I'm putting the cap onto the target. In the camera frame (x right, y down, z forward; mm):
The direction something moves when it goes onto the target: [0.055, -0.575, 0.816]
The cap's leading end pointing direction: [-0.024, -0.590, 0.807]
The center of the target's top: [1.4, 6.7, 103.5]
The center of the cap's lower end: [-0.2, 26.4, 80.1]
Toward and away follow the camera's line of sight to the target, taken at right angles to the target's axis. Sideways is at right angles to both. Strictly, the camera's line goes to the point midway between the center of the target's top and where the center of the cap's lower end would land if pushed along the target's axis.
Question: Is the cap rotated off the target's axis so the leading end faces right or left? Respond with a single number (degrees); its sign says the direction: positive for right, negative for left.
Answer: -5
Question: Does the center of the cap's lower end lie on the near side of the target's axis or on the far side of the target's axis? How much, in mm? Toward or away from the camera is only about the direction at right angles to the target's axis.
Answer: Far side, 3 mm
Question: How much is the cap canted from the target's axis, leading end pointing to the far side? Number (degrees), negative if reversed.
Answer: -1
